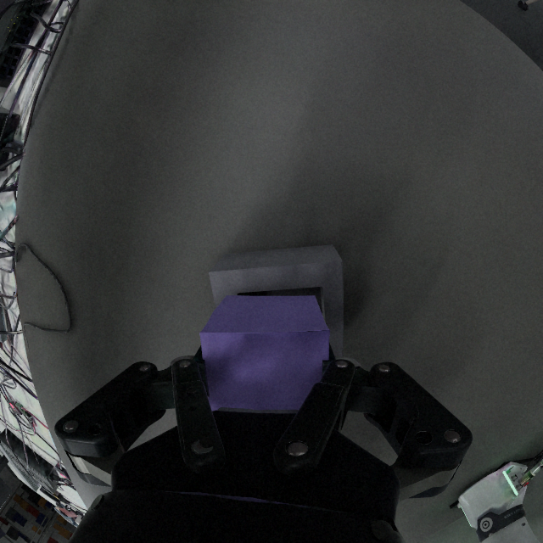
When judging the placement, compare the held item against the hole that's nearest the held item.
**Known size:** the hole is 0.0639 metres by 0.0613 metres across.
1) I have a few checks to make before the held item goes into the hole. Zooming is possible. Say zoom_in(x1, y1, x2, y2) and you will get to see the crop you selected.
zoom_in(150, 200, 380, 430)
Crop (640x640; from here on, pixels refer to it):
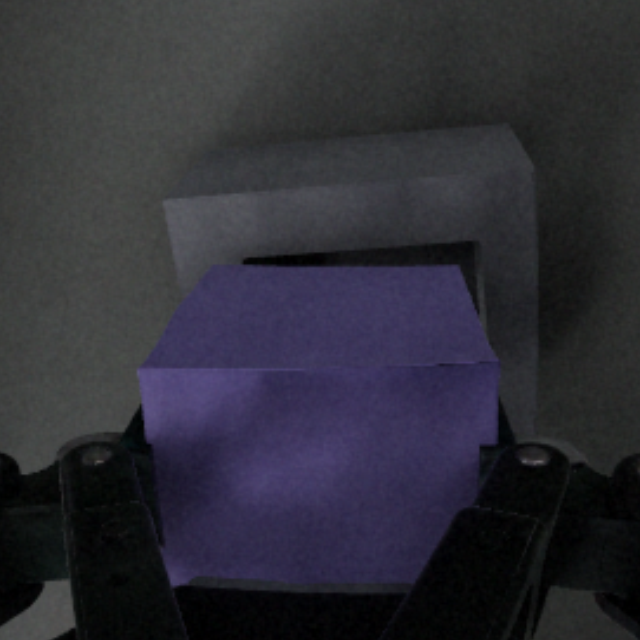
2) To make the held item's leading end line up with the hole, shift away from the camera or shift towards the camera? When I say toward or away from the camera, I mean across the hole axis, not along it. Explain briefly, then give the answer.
Leading end at (337, 377), hole at (371, 351)
Gap along the axis ≈ 18.0 mm
Pushed straight in, it lands at (342, 342)
Its miss has a component of 5.8 px towards the camera
Scale that way ≈ 3.19 px/mm
Offset = 5.8 / 3.19 = 1.8 mm
So: Away
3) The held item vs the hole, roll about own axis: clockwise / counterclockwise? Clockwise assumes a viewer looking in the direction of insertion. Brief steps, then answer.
Across its leading end, its midline runs from (217, 375) to (459, 377)
Matched to the hole, that would run from (218, 385) to (459, 367)
So it's rolled about 5° clockwise
So: Clockwise
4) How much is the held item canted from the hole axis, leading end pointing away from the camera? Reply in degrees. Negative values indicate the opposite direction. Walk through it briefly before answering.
If it were straight, the held item would be seen about 32° from end-on
It's seen about 24° from end-on
Its rear end leans 32 - 24 = 8° towards the camera, so its leading end points away from the camera
So: 8
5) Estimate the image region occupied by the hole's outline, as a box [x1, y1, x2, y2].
[240, 239, 492, 446]
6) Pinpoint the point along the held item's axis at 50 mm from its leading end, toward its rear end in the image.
(323, 480)
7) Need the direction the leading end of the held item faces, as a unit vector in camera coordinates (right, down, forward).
[0.05, -0.17, 0.98]
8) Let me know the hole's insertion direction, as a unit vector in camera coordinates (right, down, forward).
[0.08, -0.32, 0.94]
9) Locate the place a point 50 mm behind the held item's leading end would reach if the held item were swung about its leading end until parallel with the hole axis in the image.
(317, 512)
